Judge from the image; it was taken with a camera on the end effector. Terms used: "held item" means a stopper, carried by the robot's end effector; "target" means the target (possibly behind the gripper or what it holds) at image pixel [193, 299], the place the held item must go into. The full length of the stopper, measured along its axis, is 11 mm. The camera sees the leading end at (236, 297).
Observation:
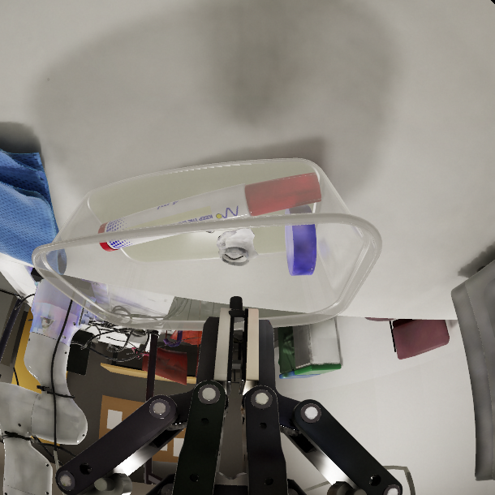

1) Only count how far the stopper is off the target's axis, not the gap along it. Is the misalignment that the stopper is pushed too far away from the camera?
No
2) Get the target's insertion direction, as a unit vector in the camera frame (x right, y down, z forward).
[0.01, -0.83, 0.56]
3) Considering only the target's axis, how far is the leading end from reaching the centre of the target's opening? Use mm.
2.6 mm
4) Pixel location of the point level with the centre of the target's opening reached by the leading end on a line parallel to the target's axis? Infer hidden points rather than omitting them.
(236, 293)
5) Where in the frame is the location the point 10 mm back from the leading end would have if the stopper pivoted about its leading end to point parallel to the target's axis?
(235, 317)
